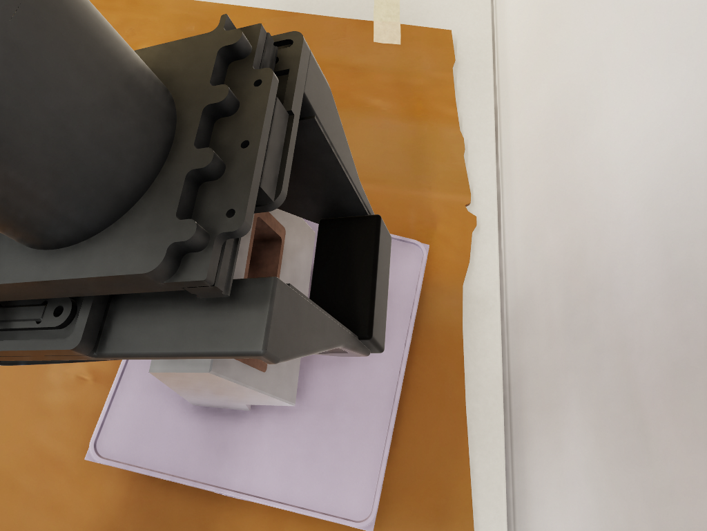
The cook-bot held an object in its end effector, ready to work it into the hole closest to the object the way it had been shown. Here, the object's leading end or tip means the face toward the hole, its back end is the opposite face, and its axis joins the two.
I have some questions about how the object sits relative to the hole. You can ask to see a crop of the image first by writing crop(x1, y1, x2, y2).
crop(210, 120, 480, 390)
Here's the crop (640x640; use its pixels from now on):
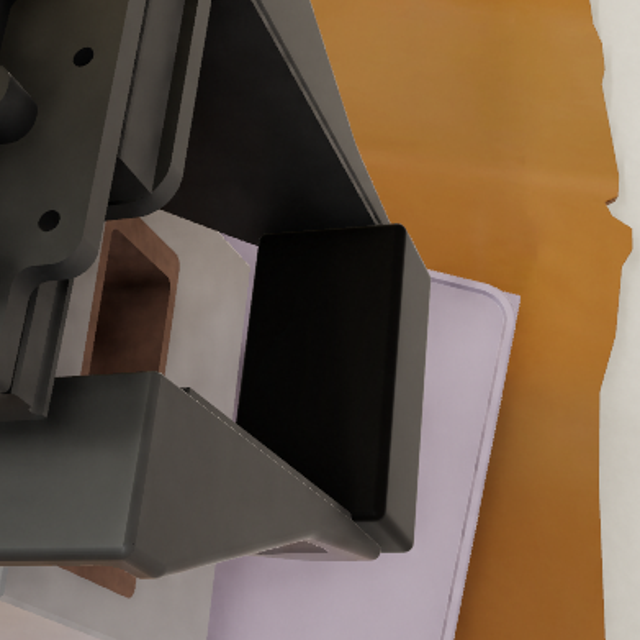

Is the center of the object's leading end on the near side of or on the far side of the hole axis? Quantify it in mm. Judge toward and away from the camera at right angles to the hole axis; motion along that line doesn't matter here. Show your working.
Leading end at (260, 391), hole at (122, 394)
Gap along the axis ≈ 22.9 mm
Pushed straight in, it lands at (139, 397)
Its miss has a component of 16.9 px to the far side
Scale that way ≈ 2.87 px/mm
Offset = 16.9 / 2.87 = 5.9 mm
Final answer: far side, 5.9 mm

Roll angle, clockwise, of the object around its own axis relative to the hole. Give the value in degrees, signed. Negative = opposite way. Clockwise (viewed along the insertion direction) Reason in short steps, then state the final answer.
Across its leading end, its midline runs from (243, 537) to (276, 258)
Matched to the hole, that would run from (245, 539) to (275, 255)
So it's rolled about 2° clockwise
Final answer: 2

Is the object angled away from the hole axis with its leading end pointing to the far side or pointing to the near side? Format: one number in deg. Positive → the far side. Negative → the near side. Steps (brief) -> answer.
Leading end at (260, 391)
20 mm back along its center line: (375, 387)
If it were straight, that would be at (373, 385)
The difference has a component of 1.5 px to the far side
At about 1.96 px/mm, that's 1.5 / 1.96 = 0.8 mm
Its back end leans asin(0.8 / 20) = 2° that way, so its leading end points to the near side
Final answer: -2

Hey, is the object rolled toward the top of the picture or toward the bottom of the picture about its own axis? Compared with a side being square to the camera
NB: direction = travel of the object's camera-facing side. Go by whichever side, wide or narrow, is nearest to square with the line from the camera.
up

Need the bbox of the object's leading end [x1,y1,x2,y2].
[220, 230, 295, 555]

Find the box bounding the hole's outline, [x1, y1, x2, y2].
[63, 224, 171, 564]

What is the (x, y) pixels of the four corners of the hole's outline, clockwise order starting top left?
(113, 224), (171, 280), (131, 564), (63, 530)

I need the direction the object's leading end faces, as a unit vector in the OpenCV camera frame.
[-0.95, 0.05, 0.31]

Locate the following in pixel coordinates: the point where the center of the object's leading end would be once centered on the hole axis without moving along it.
(246, 388)

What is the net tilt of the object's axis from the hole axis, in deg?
2 degrees
